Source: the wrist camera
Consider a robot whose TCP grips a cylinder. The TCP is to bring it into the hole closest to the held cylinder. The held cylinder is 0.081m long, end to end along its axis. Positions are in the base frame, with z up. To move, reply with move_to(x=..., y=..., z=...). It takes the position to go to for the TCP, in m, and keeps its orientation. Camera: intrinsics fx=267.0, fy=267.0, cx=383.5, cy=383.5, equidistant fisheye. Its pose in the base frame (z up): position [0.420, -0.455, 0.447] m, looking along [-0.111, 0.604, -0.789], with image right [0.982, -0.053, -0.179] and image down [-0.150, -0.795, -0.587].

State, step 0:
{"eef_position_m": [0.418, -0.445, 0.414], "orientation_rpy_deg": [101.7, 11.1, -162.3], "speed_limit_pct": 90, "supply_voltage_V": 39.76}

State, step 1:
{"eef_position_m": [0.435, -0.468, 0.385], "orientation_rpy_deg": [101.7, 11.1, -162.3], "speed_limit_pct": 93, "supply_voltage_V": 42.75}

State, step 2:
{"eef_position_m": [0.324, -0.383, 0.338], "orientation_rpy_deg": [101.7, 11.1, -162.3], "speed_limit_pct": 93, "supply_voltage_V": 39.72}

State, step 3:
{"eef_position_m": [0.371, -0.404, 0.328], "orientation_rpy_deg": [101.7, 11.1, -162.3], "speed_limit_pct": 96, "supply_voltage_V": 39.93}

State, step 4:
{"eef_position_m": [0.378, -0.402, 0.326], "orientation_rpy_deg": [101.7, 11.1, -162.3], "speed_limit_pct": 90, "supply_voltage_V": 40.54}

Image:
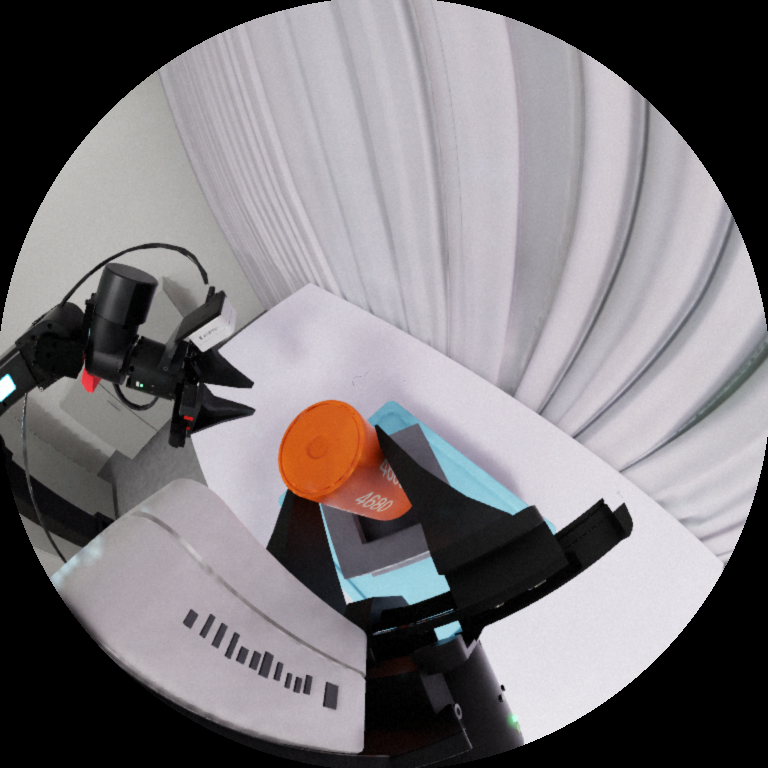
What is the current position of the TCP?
[0.378, -0.402, 0.326]
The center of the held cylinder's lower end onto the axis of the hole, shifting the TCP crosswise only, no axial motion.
move_to(x=0.375, y=-0.409, z=0.326)
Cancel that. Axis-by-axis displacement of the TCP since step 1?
[-0.057, 0.066, -0.059]
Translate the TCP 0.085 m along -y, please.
move_to(x=0.378, y=-0.487, z=0.326)
